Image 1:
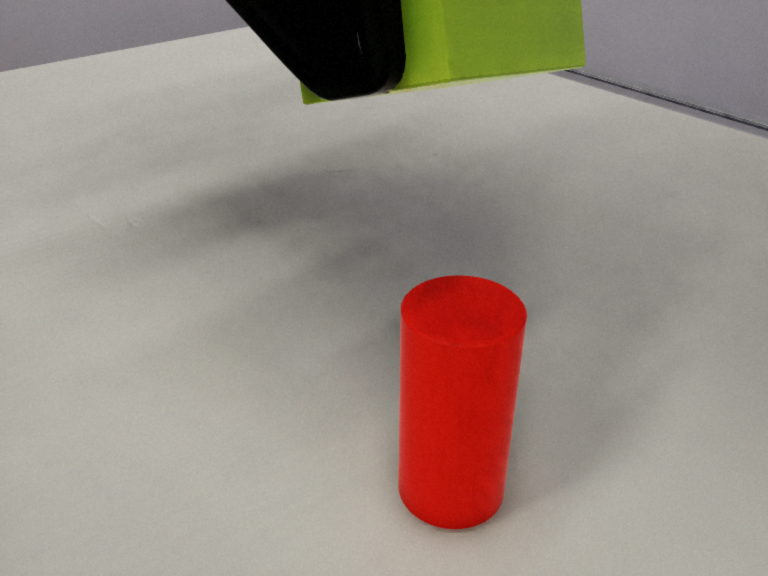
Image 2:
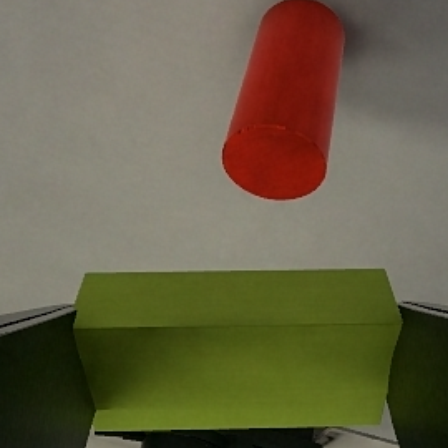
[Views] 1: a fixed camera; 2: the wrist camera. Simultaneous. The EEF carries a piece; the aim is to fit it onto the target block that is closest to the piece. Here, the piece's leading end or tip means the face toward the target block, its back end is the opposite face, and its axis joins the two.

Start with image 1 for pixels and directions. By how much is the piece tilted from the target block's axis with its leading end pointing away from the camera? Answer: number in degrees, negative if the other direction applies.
-18
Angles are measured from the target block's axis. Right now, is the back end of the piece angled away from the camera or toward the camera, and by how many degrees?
Away from the camera, 18 degrees
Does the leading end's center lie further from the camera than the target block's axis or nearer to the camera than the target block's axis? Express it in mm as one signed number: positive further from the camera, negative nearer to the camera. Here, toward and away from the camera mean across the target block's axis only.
2
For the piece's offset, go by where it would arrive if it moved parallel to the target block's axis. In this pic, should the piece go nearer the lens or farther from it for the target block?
Nearer
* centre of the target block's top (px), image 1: (463, 307)
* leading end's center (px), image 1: (458, 84)
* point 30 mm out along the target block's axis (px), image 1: (473, 164)
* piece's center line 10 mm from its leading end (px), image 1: (451, 20)
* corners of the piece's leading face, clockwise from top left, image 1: (302, 105), (450, 82), (586, 66), (463, 85)
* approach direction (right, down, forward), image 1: [0.00, 0.84, 0.55]
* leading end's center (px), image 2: (237, 324)
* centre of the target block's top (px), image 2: (273, 166)
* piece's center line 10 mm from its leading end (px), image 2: (237, 367)
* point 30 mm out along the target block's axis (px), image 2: (249, 274)
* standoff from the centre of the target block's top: 43 mm
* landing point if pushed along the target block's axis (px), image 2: (274, 154)
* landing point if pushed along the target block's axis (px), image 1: (446, 301)
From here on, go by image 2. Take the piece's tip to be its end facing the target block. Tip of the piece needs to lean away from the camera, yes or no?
No
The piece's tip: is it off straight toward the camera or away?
Away, by 19°.
